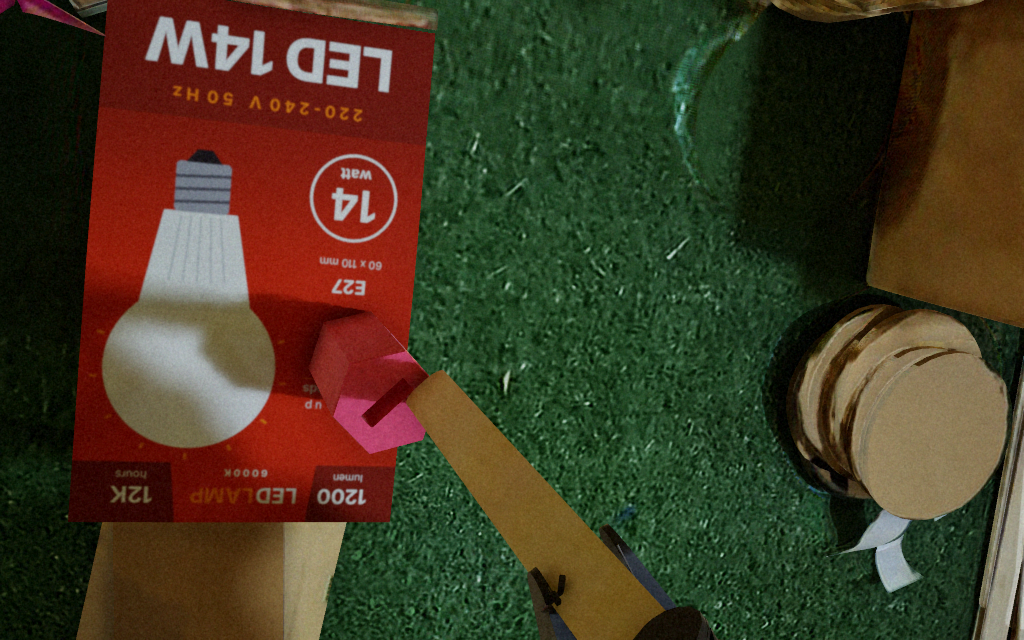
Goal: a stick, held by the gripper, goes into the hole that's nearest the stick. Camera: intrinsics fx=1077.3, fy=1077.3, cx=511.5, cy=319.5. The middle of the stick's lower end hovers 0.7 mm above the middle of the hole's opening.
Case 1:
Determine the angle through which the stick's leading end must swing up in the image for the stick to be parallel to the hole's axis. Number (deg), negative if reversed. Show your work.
Leading end at (424, 386)
50 mm back along its center line: (496, 473)
If it were straight, that would be at (493, 467)
The difference has a component of 6.3 px down in the image
At about 5.94 px/mm, that's 6.3 / 5.94 = 1.1 mm
Its rear end leans asin(1.1 / 50) = 1° that way, so its leading end points up in the image
Answer: -1

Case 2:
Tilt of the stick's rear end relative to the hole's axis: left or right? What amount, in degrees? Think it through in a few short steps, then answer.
Leading end at (424, 386)
50 mm back along its center line: (496, 473)
If it were straight, that would be at (493, 467)
The difference has a component of 3.1 px right
At about 6.05 px/mm, that's 3.1 / 6.05 = 0.5 mm
Its rear end leans asin(0.5 / 50) = 1° that way, so its leading end points left
Answer: 1° right

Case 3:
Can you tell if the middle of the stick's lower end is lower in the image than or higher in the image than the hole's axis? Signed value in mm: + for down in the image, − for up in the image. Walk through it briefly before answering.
Leading end at (424, 386), hole at (387, 402)
Gap along the axis ≈ 0.7 mm
Pushed straight in, it lands at (423, 385)
Its miss has a component of 14.5 px up in the image
Scale that way ≈ 4.75 px/mm
Offset = 14.5 / 4.75 = 3.1 mm
Answer: -3.1

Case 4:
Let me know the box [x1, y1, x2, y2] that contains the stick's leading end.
[405, 368, 443, 404]

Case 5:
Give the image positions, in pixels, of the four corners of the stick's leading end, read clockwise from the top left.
(405, 397), (437, 368), (443, 375), (411, 404)

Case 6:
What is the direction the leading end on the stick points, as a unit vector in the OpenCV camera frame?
[-0.30, -0.22, 0.93]

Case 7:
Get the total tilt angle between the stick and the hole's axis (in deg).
1
